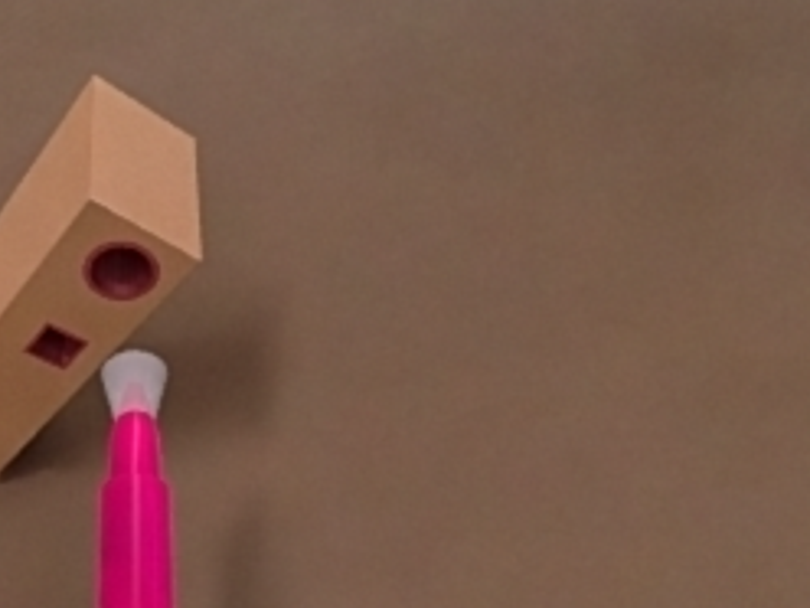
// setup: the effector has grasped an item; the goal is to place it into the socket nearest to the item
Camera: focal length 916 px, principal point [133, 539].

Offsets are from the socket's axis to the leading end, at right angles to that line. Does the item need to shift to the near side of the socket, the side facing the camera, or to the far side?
far

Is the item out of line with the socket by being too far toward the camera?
Yes

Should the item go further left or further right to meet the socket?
left
